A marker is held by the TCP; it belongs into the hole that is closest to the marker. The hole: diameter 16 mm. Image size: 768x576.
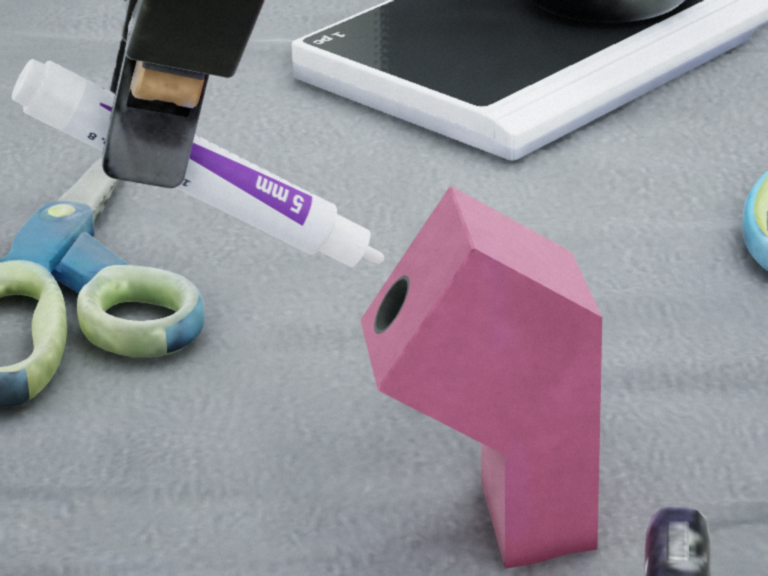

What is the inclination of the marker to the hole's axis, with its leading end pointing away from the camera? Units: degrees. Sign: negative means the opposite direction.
+1
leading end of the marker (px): (383, 260)
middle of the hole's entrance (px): (391, 304)
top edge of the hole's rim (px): (405, 279)
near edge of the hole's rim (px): (399, 309)
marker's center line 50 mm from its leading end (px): (226, 181)
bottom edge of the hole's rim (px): (378, 330)
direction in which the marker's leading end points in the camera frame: [0.84, 0.42, 0.33]
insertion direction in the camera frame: [0.84, 0.44, 0.32]
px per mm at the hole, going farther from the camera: 1.2
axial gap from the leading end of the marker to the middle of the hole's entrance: 8.0 mm
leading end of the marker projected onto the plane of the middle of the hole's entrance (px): (407, 273)
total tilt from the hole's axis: 2 degrees
